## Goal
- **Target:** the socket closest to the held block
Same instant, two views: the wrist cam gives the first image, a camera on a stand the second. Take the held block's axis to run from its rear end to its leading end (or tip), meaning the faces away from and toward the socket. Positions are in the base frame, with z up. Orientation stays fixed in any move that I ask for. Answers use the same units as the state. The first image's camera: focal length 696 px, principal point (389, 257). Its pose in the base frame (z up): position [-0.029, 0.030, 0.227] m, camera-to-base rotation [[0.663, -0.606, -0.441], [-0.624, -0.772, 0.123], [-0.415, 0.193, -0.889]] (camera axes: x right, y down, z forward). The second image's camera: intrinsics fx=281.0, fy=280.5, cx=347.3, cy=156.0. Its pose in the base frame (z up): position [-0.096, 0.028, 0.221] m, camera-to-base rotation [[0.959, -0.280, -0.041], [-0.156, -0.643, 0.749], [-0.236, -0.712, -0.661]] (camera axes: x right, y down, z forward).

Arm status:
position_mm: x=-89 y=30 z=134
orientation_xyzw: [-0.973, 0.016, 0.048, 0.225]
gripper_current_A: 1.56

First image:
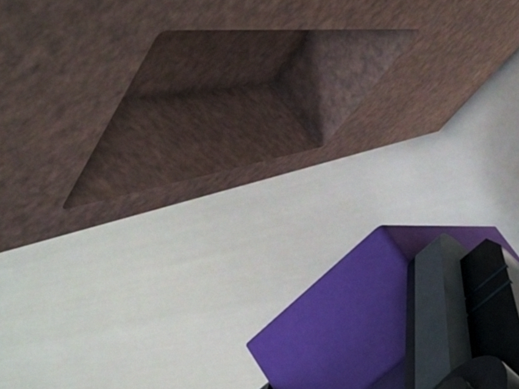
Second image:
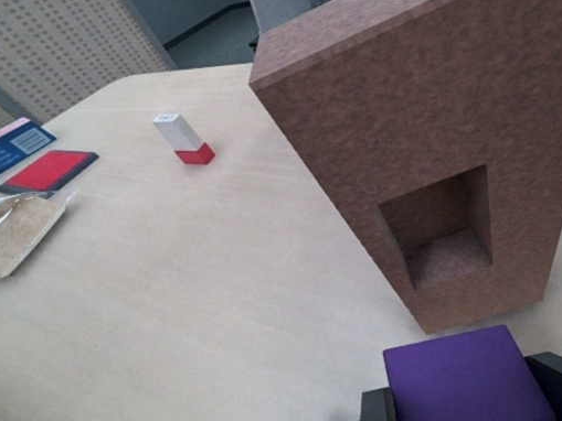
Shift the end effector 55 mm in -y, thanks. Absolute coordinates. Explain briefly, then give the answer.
Now at x=-89 y=30 z=134
Move by x=0 y=-55 z=0
x: -89 + 0 = -89
y: 30 - 55 = -25
z: 134 + 0 = 134
Final answer: x=-89 y=-25 z=134
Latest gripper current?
1.56 A
